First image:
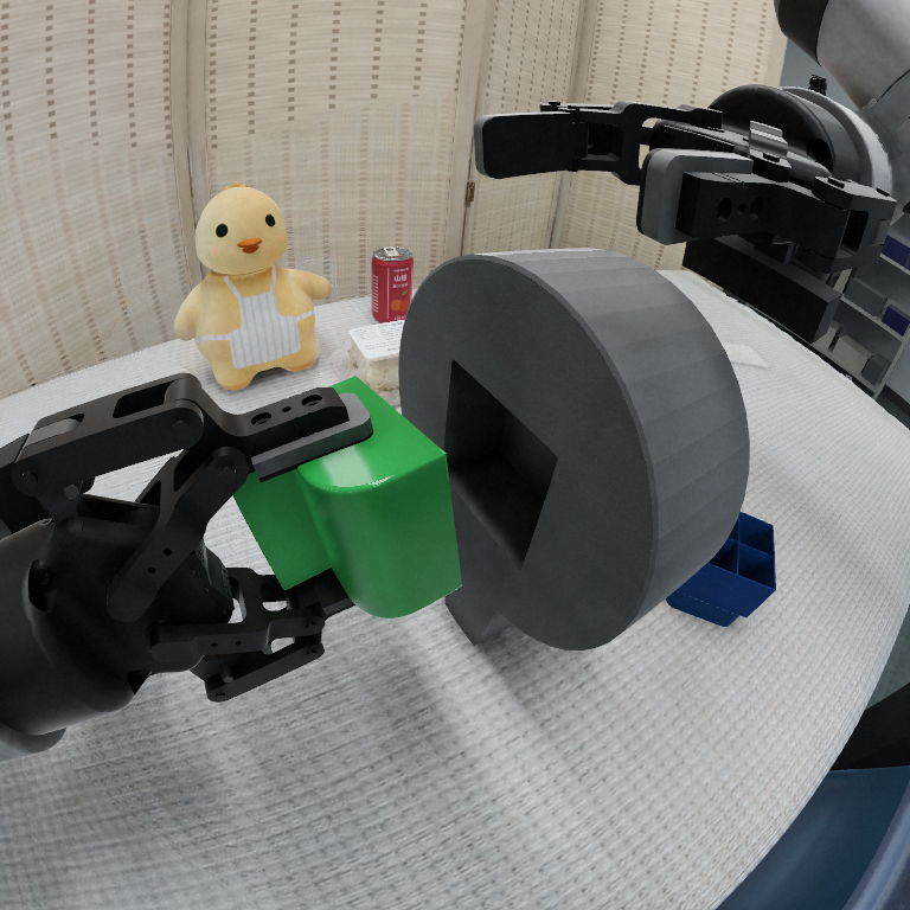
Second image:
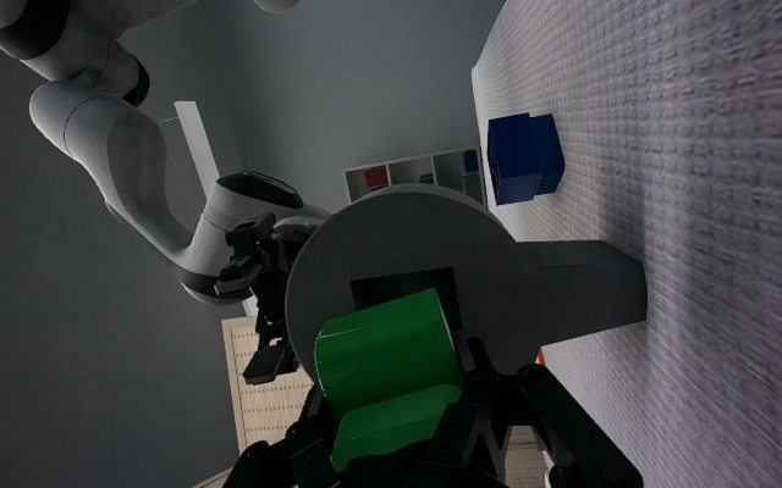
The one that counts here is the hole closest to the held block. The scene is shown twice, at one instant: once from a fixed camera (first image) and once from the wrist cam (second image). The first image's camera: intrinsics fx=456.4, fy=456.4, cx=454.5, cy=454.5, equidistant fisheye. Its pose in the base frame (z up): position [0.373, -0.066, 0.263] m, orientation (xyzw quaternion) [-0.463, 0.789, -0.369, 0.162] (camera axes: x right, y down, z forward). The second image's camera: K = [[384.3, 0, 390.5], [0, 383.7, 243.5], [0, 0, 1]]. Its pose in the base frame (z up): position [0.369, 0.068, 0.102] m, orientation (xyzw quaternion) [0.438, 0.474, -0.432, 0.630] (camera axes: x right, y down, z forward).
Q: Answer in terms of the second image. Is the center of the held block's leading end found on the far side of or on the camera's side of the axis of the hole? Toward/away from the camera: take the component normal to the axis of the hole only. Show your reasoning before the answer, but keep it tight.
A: The second image: leading end at (397,357), hole at (408,322)
The first image: leading end at (406,480), hole at (487,467)
Let g be the gap along the axis, d the offset away from the second image's camera, and s the offset to the right in the second image
s ≈ -2.3 mm
In the second image it looks 19.9 mm out along the axis: 0.44 g + 0.9 d + 0.01 s = 19.9
In the first image it looks 29.3 mm out along the axis: 0.88 g + 0.15 d + 0.46 s = 29.3
Solving: g = 33.5 mm, d = 5.8 mm
Final answer: far side
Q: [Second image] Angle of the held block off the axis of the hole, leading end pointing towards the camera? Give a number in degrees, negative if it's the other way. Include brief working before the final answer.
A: Leading end at (397,357)
50 mm back along its center line: (393,411)
If it were straight, that would be at (384,419)
The difference has a component of 8.8 px towards the camera
At about 2.0 px/mm, that's 8.8 / 2.0 = 4.4 mm
Its rear end leans asin(4.4 / 50) = 5° that way, so its leading end points away from the camera
Final answer: -5
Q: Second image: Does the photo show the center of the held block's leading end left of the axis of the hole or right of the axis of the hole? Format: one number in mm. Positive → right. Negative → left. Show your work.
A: Leading end at (397,357), hole at (408,322)
Gap along the axis ≈ 33.7 mm
Pushed straight in, it lands at (403,329)
Its miss has a component of 3.6 px left
Scale that way ≈ 1.59 px/mm
Offset = 3.6 / 1.59 = 2.3 mm
Final answer: -2.3
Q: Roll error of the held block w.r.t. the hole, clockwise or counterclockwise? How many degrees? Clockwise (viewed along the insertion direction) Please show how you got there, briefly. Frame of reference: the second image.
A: Across its leading end, its midline runs from (344,373) to (453,340)
Matched to the hole, that would run from (341,365) to (455,348)
So it's rolled about 9° counterclockwise
Final answer: 9 degrees counterclockwise
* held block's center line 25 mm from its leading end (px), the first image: (345,509)
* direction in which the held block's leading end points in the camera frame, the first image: [0.82, -0.40, 0.41]
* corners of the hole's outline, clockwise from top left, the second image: (349,280), (452,266), (467,362), (369,372)
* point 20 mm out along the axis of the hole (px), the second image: (405,337)
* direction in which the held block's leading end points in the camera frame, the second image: [0.05, -0.17, 0.98]
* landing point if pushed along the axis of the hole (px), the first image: (482,452)
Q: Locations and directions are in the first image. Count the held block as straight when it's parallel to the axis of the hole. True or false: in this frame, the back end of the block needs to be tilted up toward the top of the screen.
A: True
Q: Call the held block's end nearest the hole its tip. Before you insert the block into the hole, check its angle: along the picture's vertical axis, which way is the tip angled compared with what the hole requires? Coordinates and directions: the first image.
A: Up
